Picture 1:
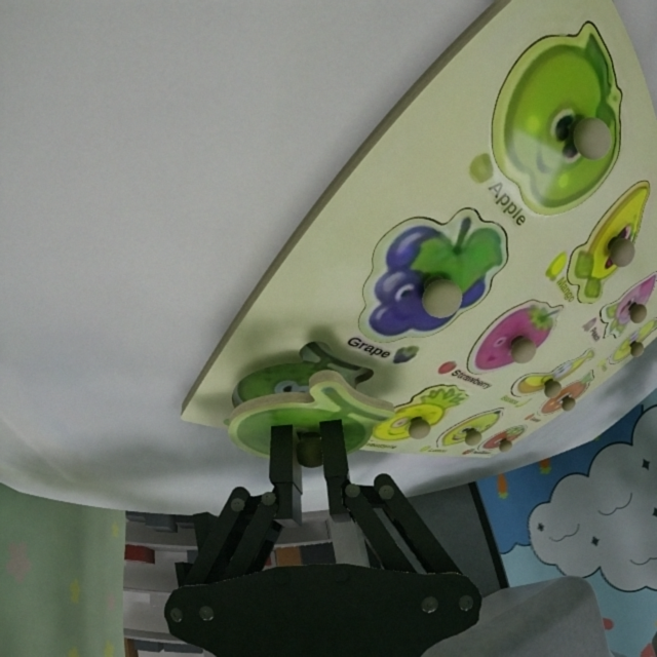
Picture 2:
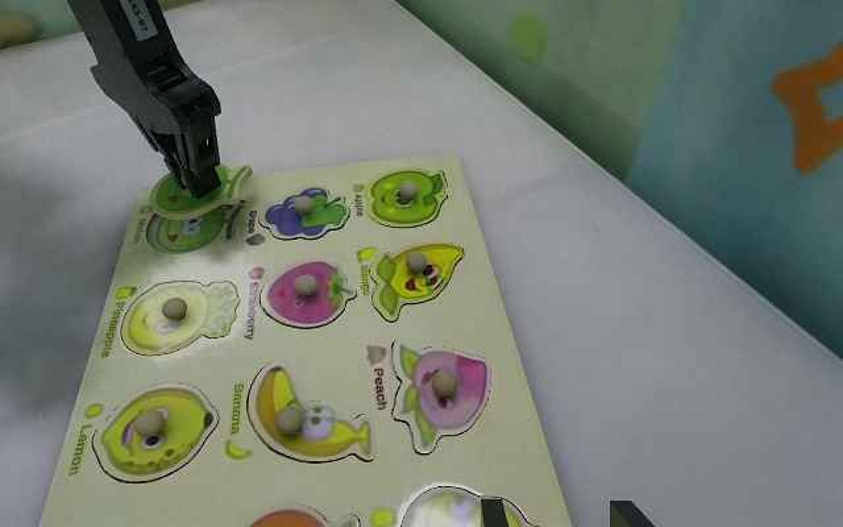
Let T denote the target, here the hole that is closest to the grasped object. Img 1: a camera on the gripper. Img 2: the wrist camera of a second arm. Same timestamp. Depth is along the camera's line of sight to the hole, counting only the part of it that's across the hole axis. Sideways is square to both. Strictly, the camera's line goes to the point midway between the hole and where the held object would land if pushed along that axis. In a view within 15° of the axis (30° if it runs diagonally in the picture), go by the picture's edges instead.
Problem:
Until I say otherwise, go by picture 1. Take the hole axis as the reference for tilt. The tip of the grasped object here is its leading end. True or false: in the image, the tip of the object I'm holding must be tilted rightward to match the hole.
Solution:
False
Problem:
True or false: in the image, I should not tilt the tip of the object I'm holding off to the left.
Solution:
False
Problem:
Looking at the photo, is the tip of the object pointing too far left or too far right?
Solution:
It's pointing too far right.
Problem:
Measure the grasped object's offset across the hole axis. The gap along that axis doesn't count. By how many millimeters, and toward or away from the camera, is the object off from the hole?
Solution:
12 mm toward the camera.
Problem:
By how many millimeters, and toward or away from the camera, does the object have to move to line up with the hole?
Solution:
12 mm away from the camera.
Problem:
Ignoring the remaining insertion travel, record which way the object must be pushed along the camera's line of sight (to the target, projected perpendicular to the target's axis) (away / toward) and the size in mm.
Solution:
Away, 12 mm
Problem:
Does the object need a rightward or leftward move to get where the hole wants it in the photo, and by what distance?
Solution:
Leftward, 1 mm
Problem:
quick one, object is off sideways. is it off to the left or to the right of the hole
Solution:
to the right
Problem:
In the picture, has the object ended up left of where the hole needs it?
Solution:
No
